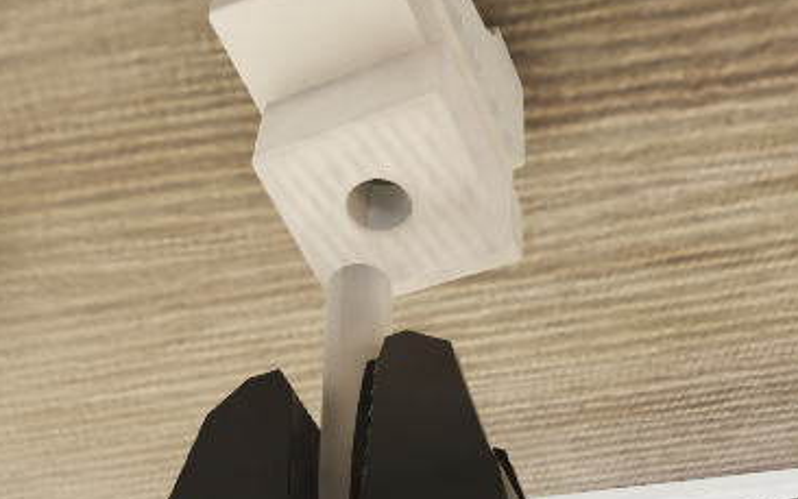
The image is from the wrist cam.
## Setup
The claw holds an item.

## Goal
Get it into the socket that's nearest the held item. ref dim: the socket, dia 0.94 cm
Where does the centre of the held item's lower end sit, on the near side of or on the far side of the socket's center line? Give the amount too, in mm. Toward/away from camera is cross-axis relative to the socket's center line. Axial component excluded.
Far side, 3.2 mm
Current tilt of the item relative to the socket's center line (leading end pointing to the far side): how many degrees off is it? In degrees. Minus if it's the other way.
1
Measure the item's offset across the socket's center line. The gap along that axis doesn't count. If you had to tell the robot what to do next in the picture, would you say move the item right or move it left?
I'd say move it right.
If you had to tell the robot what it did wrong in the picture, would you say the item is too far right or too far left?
I'd say it's too far left.
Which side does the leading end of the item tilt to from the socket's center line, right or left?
Left
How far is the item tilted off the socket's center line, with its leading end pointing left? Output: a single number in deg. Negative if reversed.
4
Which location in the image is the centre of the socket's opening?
(378, 207)
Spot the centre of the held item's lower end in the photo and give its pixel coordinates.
(359, 287)
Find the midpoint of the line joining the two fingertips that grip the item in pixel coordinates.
(360, 411)
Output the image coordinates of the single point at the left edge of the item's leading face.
(326, 285)
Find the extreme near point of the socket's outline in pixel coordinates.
(381, 181)
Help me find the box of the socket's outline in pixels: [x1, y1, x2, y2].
[346, 181, 410, 234]
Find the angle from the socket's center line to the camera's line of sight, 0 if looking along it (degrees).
35 degrees
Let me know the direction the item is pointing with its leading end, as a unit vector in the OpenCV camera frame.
[0.00, -0.64, 0.77]
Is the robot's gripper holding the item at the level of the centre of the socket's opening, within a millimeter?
No
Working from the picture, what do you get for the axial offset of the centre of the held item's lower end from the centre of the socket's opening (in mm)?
15.4 mm
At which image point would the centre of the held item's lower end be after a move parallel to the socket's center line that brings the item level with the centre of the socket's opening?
(366, 224)
